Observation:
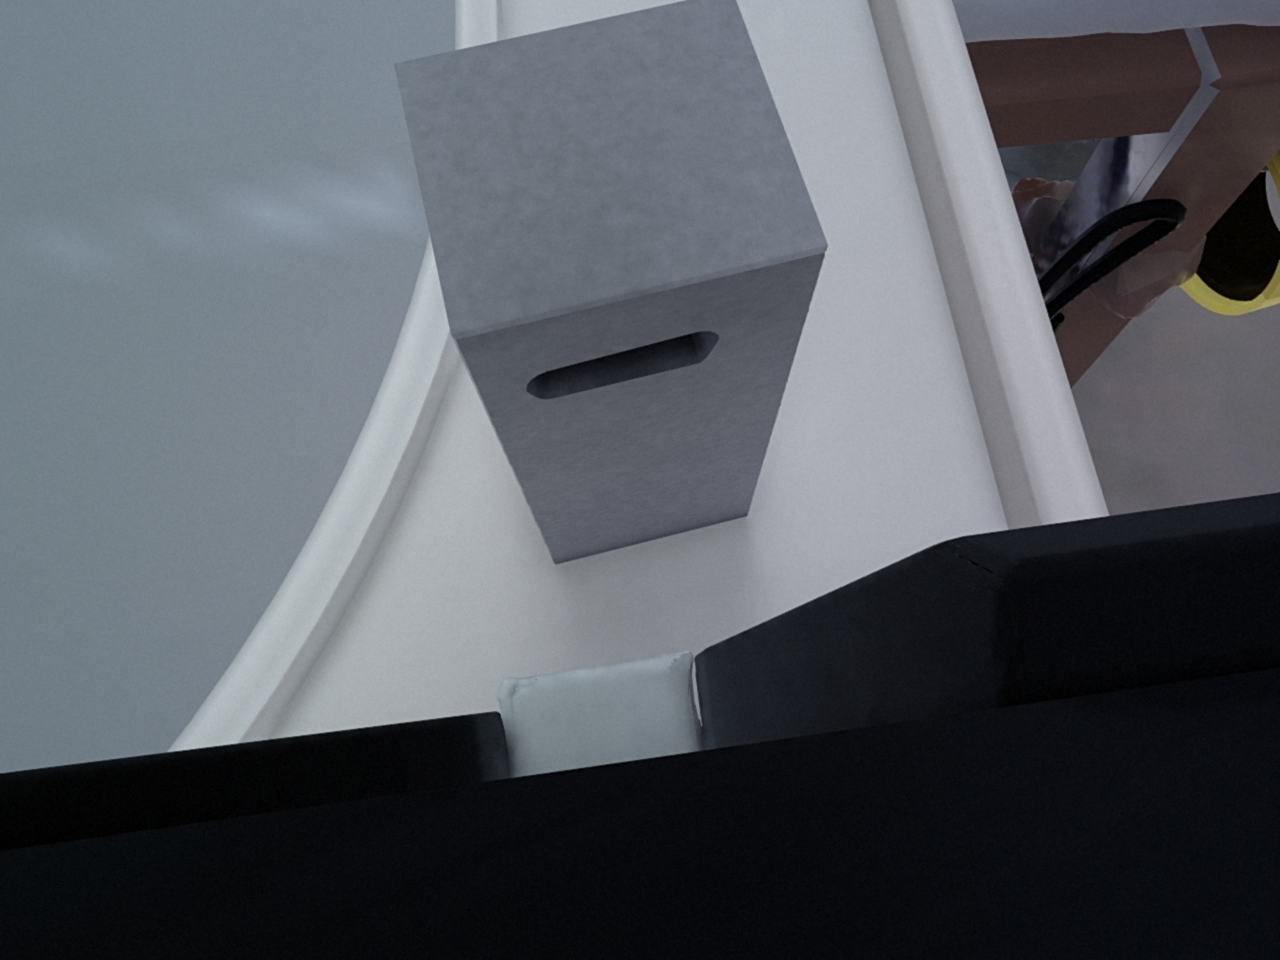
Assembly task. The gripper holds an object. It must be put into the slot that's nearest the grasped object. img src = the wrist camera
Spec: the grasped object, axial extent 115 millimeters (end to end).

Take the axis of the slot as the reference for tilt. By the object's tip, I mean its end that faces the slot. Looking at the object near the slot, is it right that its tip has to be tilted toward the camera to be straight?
Yes

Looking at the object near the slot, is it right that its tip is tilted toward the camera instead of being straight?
No

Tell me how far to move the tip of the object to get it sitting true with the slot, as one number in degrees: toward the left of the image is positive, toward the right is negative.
6°

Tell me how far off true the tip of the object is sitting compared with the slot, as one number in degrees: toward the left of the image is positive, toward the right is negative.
-6°

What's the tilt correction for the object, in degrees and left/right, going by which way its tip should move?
6° left

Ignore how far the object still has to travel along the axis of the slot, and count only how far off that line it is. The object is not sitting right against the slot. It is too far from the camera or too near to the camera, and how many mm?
Too far from the camera, by 2.4 mm.

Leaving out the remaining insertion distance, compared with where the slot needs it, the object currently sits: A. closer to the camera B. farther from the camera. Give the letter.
B

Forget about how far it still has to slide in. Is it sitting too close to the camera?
No

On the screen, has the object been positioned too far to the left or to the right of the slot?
It has been positioned too far to the left.
